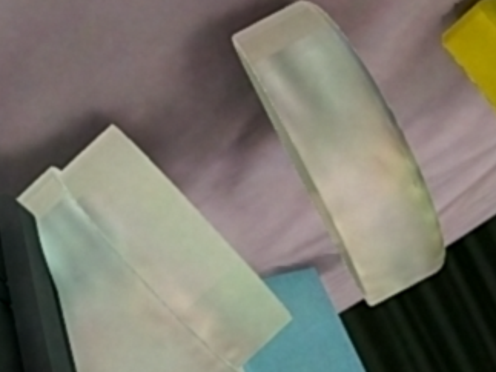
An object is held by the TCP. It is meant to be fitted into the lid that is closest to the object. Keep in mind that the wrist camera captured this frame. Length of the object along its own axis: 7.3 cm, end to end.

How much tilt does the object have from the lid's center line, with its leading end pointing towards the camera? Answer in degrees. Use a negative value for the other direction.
-9
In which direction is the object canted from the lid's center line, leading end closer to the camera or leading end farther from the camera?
Farther
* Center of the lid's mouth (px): [301, 171]
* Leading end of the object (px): [202, 221]
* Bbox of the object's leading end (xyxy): [112, 124, 293, 317]
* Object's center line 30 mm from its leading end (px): [77, 336]
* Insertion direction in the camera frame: [0.88, -0.46, -0.15]
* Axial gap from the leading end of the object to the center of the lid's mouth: 19.4 mm
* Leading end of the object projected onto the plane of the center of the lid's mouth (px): [300, 171]
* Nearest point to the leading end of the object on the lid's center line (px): [198, 224]
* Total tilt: 18°
